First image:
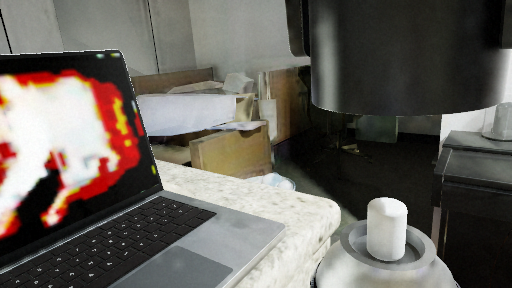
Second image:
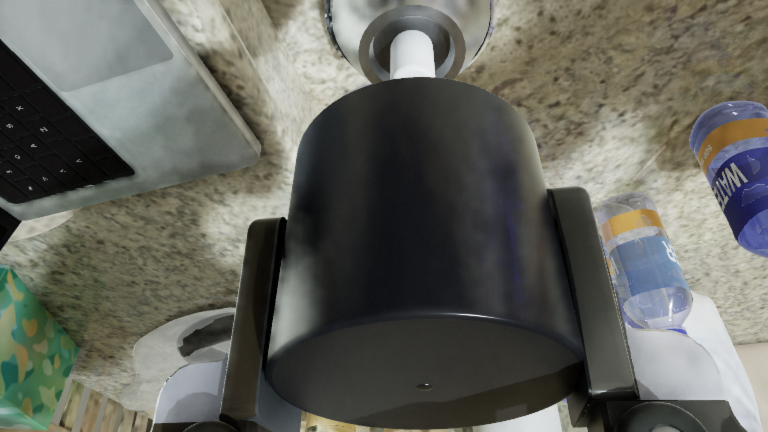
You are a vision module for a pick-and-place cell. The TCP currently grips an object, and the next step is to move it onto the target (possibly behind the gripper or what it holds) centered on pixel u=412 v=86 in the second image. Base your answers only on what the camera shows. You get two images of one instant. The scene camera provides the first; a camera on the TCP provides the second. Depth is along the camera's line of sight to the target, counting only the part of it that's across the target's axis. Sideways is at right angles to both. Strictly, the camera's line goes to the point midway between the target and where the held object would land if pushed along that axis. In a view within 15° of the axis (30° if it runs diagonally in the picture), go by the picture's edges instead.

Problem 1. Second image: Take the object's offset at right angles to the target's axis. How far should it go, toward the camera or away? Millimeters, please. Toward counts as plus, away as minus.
-3.8 mm
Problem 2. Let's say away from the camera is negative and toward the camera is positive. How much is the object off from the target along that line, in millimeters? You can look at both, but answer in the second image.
+3.8 mm
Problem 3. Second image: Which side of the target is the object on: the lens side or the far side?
the lens side
